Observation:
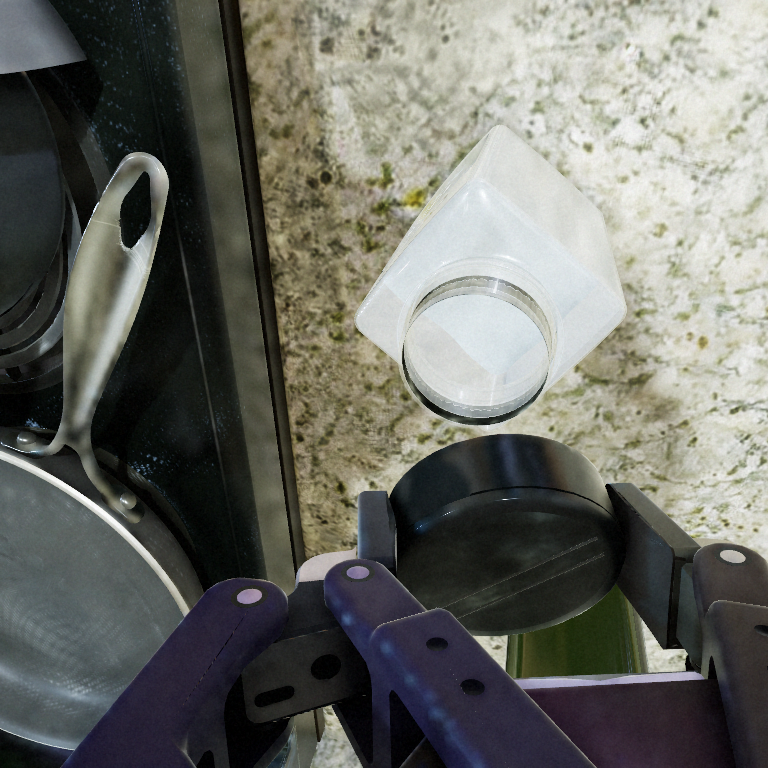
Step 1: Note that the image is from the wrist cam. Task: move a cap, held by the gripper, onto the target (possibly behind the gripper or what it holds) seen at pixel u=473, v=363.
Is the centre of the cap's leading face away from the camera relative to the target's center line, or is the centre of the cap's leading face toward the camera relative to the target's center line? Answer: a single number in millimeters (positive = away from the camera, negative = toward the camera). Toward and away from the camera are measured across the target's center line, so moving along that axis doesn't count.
12.4
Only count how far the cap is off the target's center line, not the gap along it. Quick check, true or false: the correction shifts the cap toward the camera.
True
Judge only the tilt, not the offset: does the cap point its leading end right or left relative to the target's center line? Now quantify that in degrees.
15° left
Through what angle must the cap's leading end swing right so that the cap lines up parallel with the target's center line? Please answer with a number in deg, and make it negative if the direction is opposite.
15
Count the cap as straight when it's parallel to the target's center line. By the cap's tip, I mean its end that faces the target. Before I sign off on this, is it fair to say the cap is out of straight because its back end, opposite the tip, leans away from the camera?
Yes
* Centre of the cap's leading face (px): (493, 510)
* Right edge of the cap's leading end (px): (601, 508)
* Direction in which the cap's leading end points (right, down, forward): [-0.04, -0.64, 0.76]
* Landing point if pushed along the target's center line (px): (505, 403)
